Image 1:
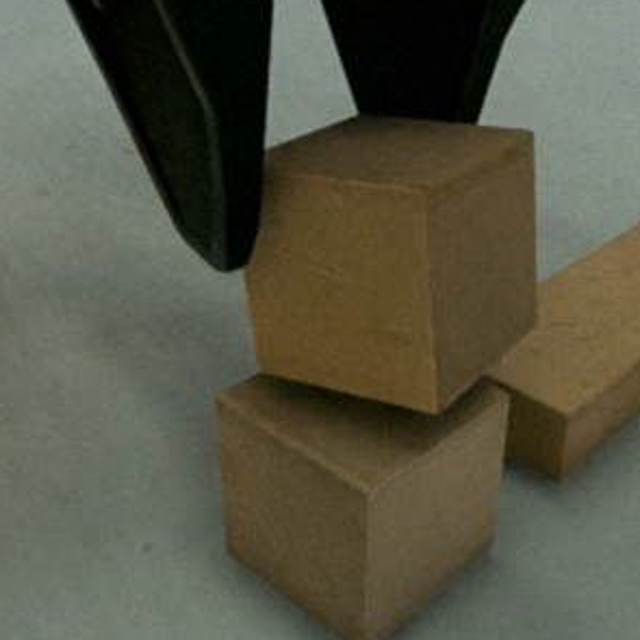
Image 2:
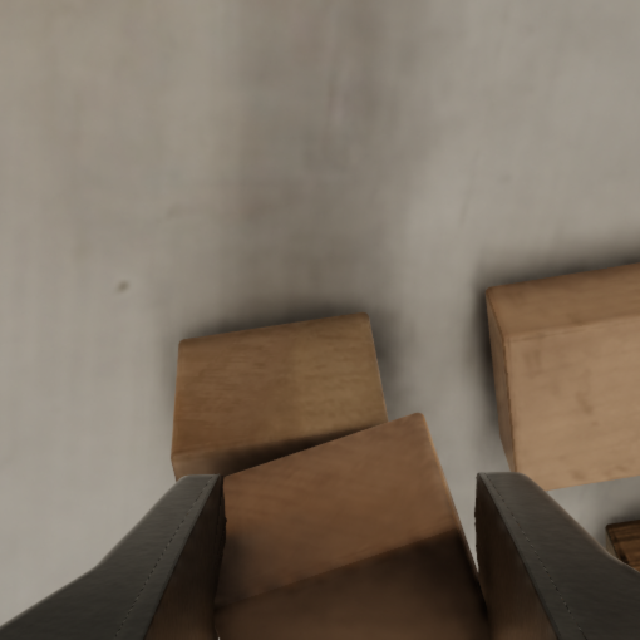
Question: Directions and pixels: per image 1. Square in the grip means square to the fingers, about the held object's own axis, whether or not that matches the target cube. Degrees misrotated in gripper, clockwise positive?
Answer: -16.8°
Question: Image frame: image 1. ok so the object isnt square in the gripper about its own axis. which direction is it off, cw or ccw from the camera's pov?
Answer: ccw
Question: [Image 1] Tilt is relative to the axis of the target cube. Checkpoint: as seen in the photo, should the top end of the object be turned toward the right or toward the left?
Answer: right
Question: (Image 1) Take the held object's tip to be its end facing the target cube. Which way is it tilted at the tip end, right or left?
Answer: right
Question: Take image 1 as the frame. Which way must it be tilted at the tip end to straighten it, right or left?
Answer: left
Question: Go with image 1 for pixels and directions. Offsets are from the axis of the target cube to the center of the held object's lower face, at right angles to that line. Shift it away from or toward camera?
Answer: Toward
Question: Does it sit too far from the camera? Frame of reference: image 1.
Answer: Yes.
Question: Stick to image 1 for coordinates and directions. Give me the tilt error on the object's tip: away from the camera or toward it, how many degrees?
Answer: Toward the camera, 7.4°
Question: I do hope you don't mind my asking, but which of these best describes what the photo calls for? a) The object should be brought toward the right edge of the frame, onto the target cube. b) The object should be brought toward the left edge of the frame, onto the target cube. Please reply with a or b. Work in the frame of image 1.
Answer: b
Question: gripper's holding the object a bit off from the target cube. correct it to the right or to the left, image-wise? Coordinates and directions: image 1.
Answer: to the left
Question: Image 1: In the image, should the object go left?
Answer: Yes
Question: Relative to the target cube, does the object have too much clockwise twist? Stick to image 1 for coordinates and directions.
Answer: No.
